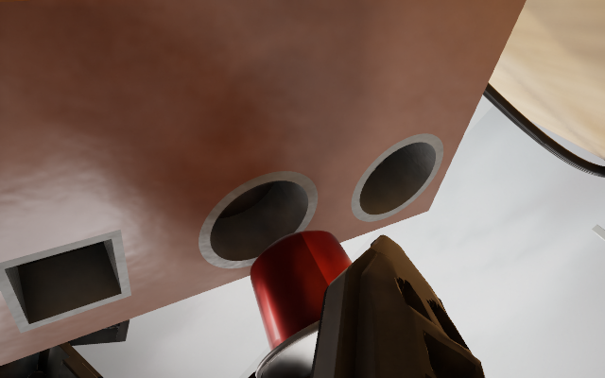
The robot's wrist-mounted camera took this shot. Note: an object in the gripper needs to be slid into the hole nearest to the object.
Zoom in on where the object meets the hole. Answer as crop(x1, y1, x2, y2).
crop(140, 100, 390, 350)
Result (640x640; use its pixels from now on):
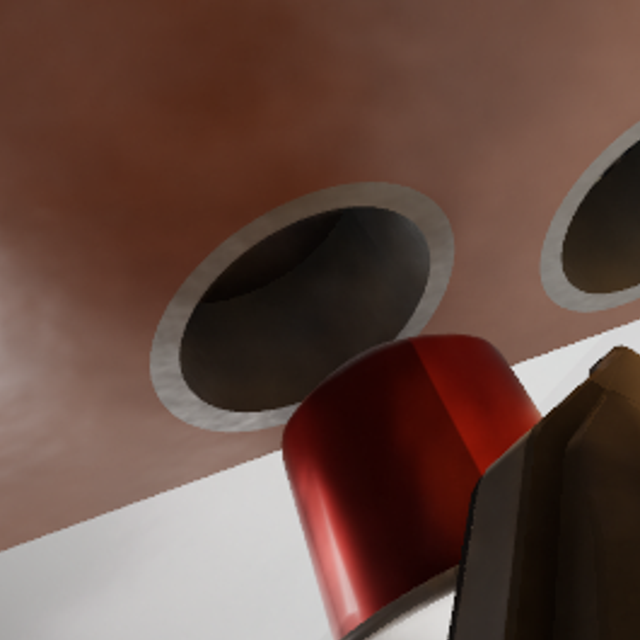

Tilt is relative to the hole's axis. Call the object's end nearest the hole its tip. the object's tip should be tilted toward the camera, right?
no

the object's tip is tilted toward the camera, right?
yes

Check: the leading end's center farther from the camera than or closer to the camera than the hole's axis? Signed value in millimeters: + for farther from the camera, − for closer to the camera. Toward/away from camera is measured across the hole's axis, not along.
4

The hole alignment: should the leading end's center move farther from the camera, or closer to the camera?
closer

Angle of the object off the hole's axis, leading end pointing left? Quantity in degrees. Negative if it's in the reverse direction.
-8

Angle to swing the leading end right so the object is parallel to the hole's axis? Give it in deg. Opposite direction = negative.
-8
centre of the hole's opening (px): (310, 314)
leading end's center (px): (377, 372)
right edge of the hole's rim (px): (426, 237)
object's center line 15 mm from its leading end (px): (437, 503)
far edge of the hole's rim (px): (352, 376)
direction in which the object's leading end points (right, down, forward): [-0.39, -0.76, 0.52]
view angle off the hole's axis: 55°
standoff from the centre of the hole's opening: 8 mm
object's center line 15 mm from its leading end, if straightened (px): (454, 487)
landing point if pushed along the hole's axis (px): (342, 319)
